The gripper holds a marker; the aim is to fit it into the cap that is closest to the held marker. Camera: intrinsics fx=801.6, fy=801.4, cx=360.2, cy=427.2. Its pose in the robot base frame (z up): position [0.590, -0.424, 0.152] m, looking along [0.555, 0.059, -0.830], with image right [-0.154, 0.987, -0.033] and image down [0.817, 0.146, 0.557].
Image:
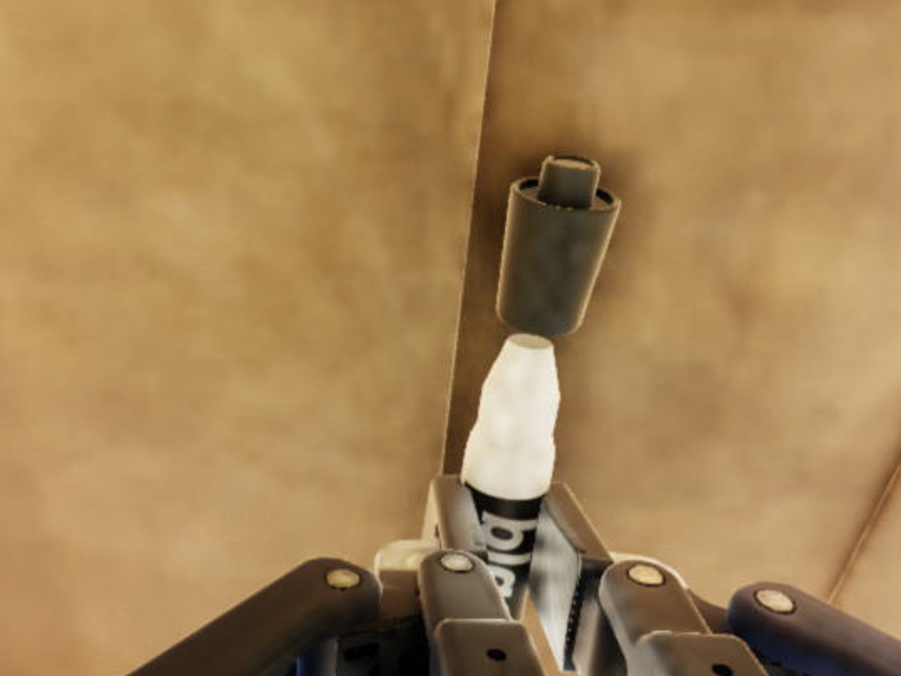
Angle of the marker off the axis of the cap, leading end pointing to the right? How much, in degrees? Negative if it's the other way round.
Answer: -2

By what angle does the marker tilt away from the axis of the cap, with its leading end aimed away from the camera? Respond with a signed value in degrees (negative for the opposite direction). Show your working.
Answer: Leading end at (530, 341)
50 mm back along its center line: (489, 565)
If it were straight, that would be at (484, 544)
The difference has a component of 21.3 px nearer to the camera
At about 3.11 px/mm, that's 21.3 / 3.11 = 6.8 mm
Its rear end leans asin(6.8 / 50) = 8° that way, so its leading end points further from the camera
So: 8

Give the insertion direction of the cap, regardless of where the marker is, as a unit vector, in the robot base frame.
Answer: [-1.00, -0.07, 0.00]

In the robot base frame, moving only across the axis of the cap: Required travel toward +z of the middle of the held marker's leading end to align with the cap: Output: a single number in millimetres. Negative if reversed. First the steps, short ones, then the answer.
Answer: Move to the right ≈ 0.3 mm, along [-0.07, 0.97, 0.24]
Move further from the camera ≈ 2.3 mm, along [-0.02, 0.24, -0.97]
z: 0.3 × 0.24 + 2.3 × -0.97 = -2.2 mm
So: -2.2

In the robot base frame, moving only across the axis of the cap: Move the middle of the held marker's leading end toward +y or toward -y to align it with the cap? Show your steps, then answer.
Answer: Move to the right ≈ 0.3 mm, along [-0.07, 0.97, 0.24]
Move further from the camera ≈ 2.3 mm, along [-0.02, 0.24, -0.97]
y: 0.3 × 0.97 + 2.3 × 0.24 = 0.8 mm
So: +y

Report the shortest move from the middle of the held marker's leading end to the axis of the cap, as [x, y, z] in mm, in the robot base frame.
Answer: [-0.1, 0.9, -2.2]

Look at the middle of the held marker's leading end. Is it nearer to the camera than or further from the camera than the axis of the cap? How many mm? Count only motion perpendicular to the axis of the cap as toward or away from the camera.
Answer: nearer, 2.3 mm

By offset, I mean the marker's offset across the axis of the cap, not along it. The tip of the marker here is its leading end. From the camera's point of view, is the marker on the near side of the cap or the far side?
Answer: The near side.

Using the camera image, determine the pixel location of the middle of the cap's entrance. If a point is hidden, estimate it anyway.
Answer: (537, 316)

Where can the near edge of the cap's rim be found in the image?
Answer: (534, 333)

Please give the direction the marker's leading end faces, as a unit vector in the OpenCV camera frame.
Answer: [0.08, -0.90, -0.44]

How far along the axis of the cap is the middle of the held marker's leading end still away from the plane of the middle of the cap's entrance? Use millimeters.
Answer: 4.2 mm

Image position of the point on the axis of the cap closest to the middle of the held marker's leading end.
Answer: (533, 336)

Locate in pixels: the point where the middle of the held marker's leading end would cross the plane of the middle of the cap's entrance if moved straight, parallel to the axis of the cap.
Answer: (534, 320)
